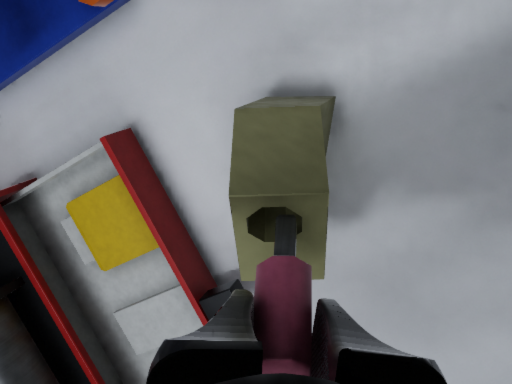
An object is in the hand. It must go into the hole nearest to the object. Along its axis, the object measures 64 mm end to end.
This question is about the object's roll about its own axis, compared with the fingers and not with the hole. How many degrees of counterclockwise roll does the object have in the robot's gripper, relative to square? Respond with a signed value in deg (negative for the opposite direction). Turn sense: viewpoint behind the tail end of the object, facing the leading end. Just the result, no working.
+7
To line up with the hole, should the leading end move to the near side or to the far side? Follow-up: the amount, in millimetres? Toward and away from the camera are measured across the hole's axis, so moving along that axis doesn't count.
far side, 4 mm
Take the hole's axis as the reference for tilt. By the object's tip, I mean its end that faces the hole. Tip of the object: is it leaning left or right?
Right.
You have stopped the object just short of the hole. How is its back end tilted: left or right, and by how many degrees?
Left, 3°
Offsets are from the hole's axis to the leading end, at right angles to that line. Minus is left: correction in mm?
-5 mm
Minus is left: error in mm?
5 mm
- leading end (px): (286, 218)
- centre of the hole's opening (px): (274, 225)
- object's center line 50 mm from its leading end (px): (281, 333)
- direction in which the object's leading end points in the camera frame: [0.07, -0.75, 0.66]
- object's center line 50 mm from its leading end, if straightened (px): (289, 332)
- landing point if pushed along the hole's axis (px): (286, 218)
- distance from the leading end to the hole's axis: 6 mm
